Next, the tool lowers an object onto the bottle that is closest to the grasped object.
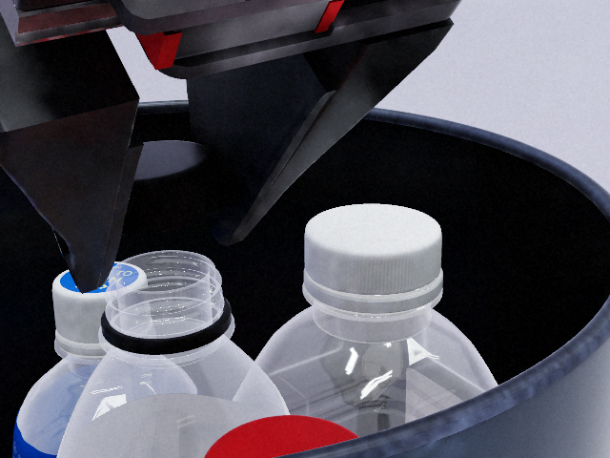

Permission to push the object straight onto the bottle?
Not yet. Tilt the object's top 4 deg right, pivoting on its lower end. Then guide it straight on.
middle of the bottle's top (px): (162, 270)
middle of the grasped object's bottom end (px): (154, 207)
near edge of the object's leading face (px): (156, 233)
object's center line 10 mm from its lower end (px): (147, 166)
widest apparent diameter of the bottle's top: 107 px
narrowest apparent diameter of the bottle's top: 43 px
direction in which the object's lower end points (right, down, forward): [0.08, 0.91, 0.40]
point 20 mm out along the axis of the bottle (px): (155, 189)
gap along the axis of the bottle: 15.7 mm
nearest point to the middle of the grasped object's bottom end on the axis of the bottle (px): (156, 207)
